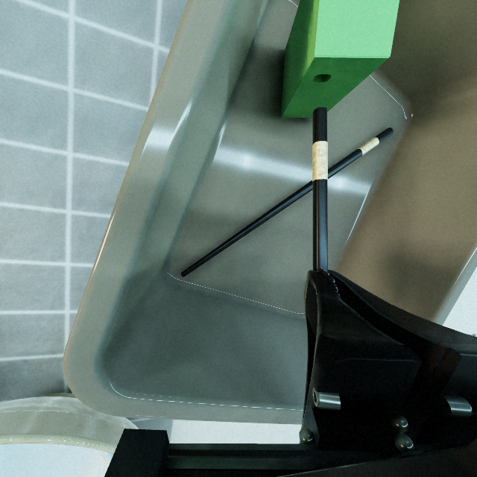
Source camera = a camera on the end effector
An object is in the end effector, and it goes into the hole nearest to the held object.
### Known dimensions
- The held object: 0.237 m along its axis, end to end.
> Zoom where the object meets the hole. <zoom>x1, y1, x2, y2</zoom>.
<zoom>250, 60, 370, 180</zoom>
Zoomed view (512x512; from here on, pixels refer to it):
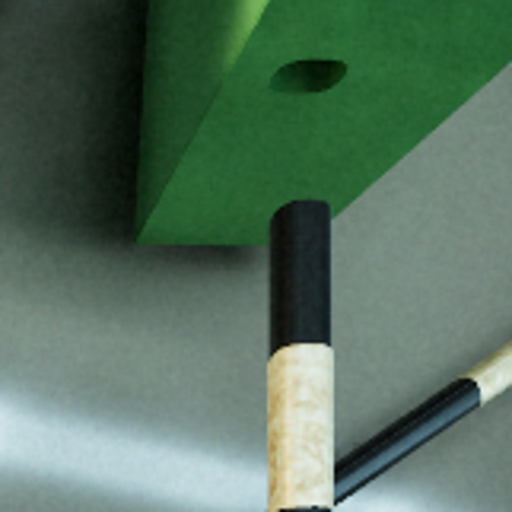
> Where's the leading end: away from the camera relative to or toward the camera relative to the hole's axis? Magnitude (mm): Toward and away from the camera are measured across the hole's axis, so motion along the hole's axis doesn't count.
Away, 4.8 mm
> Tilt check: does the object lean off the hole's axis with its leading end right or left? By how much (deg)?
Left, 5.6°
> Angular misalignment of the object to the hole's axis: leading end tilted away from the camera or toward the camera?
Away
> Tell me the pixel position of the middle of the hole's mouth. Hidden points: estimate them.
(307, 77)
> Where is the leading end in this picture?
(299, 212)
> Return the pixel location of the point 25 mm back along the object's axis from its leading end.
(299, 403)
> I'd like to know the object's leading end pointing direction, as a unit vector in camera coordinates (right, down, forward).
[0.00, -1.00, 0.00]
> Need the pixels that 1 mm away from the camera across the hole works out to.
3.9
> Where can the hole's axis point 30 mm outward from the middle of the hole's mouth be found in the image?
(280, 342)
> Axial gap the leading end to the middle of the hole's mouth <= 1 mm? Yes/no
No
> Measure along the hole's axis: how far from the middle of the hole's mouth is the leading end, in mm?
13.4 mm
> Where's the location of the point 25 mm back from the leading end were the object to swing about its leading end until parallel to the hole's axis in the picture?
(278, 415)
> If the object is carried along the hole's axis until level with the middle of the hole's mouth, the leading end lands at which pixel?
(311, 94)
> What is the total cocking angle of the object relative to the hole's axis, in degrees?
13.8°
